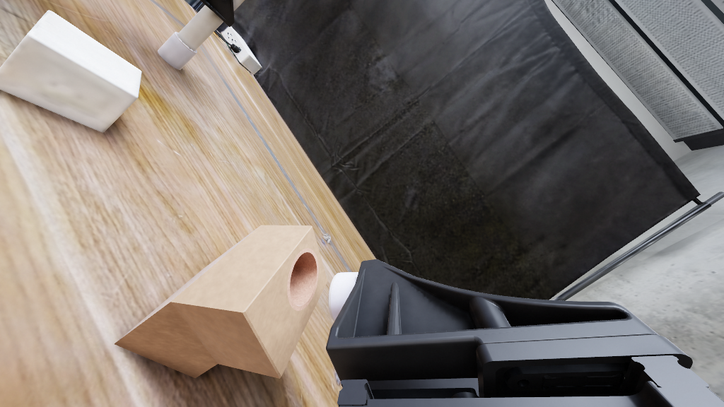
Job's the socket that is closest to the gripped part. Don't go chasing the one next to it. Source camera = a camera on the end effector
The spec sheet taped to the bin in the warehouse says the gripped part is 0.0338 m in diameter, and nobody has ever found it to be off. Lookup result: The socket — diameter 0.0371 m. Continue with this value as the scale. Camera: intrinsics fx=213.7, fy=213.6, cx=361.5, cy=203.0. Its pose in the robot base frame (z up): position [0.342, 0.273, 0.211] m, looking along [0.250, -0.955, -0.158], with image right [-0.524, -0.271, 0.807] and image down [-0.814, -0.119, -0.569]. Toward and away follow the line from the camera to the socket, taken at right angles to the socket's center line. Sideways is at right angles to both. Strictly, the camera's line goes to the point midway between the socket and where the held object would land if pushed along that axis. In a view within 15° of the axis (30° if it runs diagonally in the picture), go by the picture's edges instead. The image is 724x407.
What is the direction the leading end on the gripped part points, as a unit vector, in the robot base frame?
[0.47, -0.05, -0.88]
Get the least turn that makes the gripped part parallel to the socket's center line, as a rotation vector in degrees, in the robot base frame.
[2, -6, 2]
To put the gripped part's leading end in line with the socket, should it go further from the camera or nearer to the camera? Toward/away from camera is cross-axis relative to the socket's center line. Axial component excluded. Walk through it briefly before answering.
Leading end at [338, 296], socket at [305, 278]
Gap along the axis ≈ 23.5 mm
Pushed straight in, it lands at [309, 293]
Its miss has a component of 7.3 px further from the camera
Scale that way ≈ 0.65 px/mm
Offset = 7.3 / 0.65 = 11.2 mm
Answer: Nearer
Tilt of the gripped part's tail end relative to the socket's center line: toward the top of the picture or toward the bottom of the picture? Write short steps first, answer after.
Leading end at [338, 296]
10 mm back along its center line: [351, 296]
If it were straight, that would be at [351, 298]
The difference has a component of 1.3 px toward the top of the picture
At about 1.52 px/mm, that's 1.3 / 1.52 = 0.9 mm
Its tail end leans asin(0.9 / 10) = 5° that way, so its leading end points toward the bottom of the picture
Answer: Up
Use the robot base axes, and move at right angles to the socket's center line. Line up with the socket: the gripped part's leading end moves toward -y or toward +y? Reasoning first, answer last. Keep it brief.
Move toward the bottom of the picture ≈ -10.3 mm, along [-0.80, 0.28, -0.54]
Move further from the camera ≈ -11.3 mm, along [-0.23, -0.96, -0.15]
y: -10.3 × 0.28 + -11.3 × -0.96 = 8.0 mm
Answer: +y
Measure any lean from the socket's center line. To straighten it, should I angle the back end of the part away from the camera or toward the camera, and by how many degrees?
Away from the camera, 4 degrees
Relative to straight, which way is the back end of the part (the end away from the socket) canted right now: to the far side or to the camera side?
Camera side
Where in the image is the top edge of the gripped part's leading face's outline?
[339, 272]
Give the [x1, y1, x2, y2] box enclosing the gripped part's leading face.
[327, 272, 347, 322]
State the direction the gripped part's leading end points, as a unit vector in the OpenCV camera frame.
[-0.94, 0.12, 0.31]
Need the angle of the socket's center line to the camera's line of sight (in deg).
61
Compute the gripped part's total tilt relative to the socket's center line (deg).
7
